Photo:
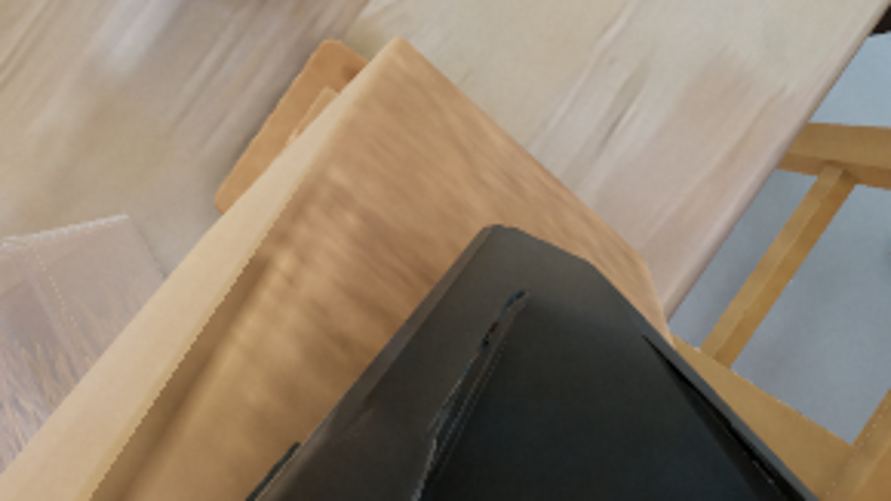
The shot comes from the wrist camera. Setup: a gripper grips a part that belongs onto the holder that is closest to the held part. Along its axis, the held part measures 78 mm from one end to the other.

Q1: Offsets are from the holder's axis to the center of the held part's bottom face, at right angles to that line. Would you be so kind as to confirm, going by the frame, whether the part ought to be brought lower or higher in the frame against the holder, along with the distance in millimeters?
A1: Higher, 3 mm
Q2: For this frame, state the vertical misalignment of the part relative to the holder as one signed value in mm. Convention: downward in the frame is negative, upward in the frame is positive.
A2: -3 mm
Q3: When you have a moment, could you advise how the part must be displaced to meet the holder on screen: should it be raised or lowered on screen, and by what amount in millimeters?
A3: Raised, 3 mm
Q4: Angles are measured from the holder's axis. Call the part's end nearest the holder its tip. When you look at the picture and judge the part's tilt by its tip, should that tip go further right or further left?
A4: The tip should go further left.
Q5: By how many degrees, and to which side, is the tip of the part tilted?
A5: 10° to the right
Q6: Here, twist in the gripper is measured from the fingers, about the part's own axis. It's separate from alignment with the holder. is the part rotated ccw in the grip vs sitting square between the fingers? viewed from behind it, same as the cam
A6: no
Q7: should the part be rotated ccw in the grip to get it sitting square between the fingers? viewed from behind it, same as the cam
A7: yes
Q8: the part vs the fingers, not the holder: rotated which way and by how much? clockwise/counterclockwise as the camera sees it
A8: clockwise, 7°
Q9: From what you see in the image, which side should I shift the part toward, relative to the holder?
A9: The left
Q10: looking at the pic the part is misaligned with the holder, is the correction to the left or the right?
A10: to the left
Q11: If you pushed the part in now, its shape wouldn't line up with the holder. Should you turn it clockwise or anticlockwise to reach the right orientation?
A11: Turn it anticlockwise.
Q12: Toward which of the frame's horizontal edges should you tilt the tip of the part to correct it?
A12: Toward the bottom edge
